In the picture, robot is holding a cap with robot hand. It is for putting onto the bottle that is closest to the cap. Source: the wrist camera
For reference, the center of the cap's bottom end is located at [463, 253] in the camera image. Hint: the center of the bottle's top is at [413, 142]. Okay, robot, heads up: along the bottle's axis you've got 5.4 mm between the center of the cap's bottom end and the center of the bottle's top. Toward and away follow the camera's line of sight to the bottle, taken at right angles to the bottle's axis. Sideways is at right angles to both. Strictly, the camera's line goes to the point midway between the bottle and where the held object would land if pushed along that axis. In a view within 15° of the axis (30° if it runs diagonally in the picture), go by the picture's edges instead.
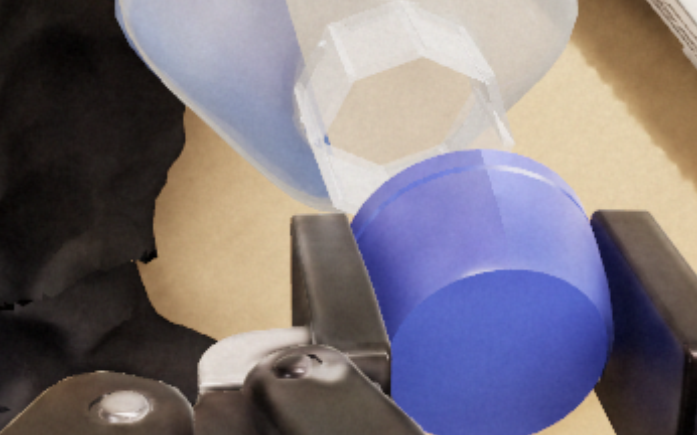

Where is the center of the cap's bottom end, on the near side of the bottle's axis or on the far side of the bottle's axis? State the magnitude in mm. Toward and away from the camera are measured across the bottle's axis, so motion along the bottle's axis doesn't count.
14.6 mm to the far side
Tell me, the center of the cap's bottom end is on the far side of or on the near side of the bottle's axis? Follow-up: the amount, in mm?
14.6 mm to the far side
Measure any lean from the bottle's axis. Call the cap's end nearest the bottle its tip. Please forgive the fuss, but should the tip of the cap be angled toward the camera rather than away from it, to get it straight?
No
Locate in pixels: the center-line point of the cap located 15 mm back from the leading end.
[486, 325]
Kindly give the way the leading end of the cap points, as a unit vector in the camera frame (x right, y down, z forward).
[-0.04, -0.51, 0.86]
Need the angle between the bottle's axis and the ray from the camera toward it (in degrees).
28
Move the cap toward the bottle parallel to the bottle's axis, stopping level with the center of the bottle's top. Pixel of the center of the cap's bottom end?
[453, 232]
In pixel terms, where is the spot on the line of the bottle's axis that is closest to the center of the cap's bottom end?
[421, 160]
